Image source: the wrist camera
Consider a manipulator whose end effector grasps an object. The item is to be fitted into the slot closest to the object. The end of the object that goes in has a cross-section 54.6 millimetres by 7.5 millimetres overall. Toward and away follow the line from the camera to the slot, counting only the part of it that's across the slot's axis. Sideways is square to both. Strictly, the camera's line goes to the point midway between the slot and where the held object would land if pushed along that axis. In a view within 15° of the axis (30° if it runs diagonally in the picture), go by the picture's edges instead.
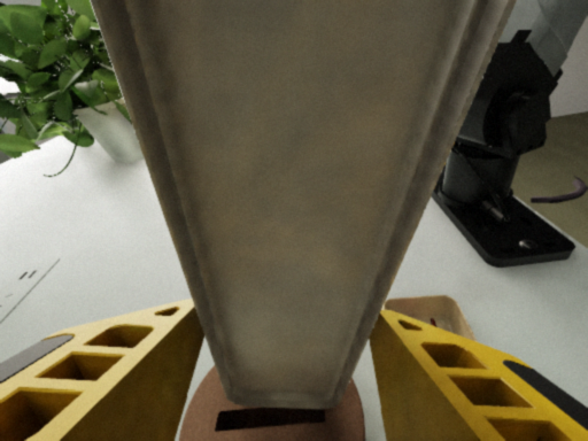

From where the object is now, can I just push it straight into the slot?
Not yet. Swing the object's top 8° left and 10° to the far side, pivoting on its bottom. Roll it 3° counterclockwise, as seen from its top. Move the object 9.6 mm left. Then slide it straight in.
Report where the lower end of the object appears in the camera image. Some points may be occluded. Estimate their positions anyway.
(284, 399)
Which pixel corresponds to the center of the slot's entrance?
(269, 416)
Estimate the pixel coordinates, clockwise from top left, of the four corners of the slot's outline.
(218, 411), (323, 401), (325, 421), (214, 431)
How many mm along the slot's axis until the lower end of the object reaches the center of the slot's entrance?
4.8 mm
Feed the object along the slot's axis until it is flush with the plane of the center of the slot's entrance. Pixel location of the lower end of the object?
(285, 403)
